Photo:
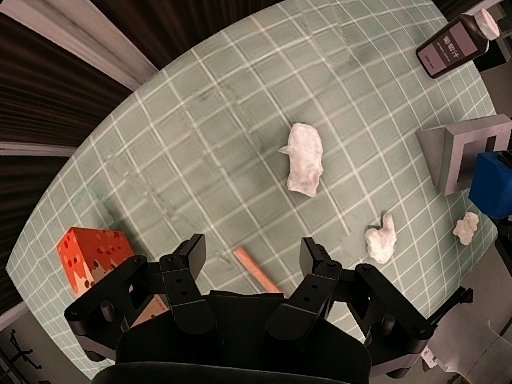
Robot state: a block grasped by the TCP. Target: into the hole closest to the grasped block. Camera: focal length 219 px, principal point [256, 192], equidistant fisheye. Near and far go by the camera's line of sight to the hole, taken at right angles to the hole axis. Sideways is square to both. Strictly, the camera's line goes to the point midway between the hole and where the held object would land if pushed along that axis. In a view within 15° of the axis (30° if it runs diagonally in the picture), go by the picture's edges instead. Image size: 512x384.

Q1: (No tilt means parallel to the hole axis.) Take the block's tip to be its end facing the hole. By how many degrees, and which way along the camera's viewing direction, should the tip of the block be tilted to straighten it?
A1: 5° toward the camera

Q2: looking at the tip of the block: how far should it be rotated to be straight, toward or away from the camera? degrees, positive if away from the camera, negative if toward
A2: -5°

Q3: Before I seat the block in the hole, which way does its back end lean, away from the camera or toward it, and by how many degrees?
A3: Toward the camera, by 5 degrees.

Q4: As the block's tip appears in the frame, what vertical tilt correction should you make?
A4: Tip tilted up

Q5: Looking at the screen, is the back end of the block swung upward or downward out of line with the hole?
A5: upward

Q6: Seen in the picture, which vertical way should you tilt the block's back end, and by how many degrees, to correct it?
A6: Down, 11°

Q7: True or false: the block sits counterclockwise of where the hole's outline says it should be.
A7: False.

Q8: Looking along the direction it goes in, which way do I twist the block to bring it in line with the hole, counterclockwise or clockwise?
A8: Twist it 10° counterclockwise.

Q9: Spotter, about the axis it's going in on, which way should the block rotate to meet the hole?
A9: Counterclockwise
